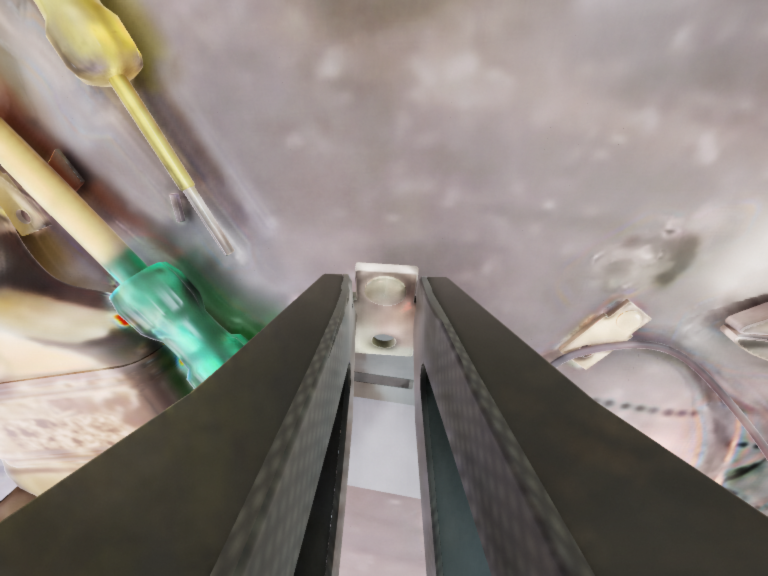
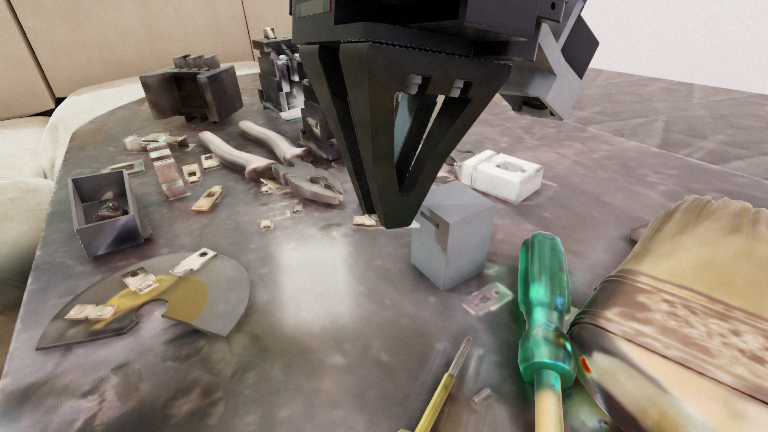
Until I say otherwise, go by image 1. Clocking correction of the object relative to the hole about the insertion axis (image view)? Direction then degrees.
CW 7 deg

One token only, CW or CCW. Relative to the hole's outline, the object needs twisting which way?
CW

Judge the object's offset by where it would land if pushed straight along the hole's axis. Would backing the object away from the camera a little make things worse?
No

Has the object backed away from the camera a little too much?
No

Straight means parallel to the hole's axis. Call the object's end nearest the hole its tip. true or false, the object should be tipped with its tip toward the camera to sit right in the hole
true

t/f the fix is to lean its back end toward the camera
false

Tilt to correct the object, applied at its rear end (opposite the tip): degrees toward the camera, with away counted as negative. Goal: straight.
-22°
